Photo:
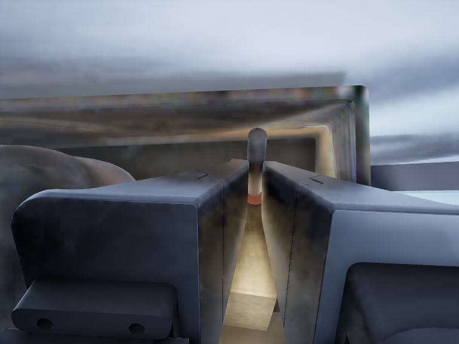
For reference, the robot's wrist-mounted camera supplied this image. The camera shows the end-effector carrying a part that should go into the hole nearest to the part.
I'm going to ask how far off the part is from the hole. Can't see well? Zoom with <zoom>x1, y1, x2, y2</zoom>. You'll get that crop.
<zoom>190, 140, 290, 240</zoom>
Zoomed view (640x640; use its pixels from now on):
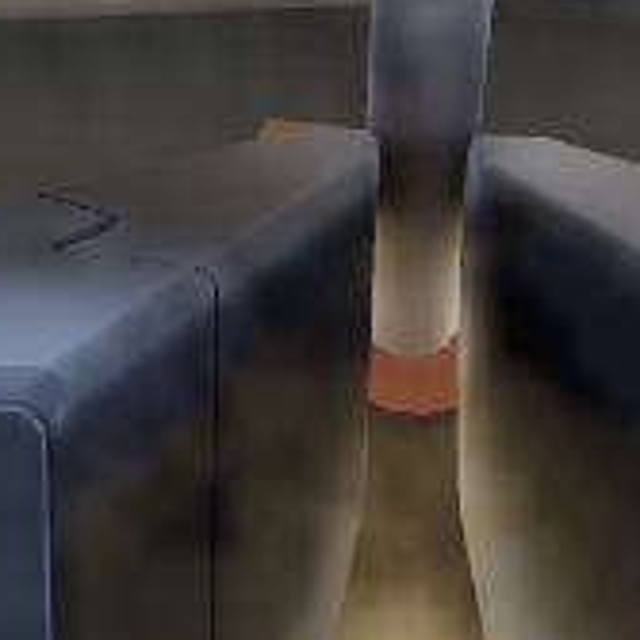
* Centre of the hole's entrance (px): [415, 329]
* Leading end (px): [410, 317]
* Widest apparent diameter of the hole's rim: 195 px
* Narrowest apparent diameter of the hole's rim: 163 px
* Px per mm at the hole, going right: 17.8
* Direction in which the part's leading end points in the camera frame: [0.02, 0.52, 0.85]
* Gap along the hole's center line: 2.1 mm
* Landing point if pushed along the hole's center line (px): [408, 337]
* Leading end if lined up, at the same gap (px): [417, 309]
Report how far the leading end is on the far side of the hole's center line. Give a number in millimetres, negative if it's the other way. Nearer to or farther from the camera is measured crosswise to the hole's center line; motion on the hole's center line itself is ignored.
-0.6
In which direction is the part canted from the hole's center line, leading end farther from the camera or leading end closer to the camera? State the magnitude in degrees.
Farther, 3°
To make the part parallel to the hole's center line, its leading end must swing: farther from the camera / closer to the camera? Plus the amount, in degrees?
Closer, 3°
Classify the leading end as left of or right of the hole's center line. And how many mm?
Left, 0.4 mm
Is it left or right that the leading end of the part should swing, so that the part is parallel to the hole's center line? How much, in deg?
Left, 1°
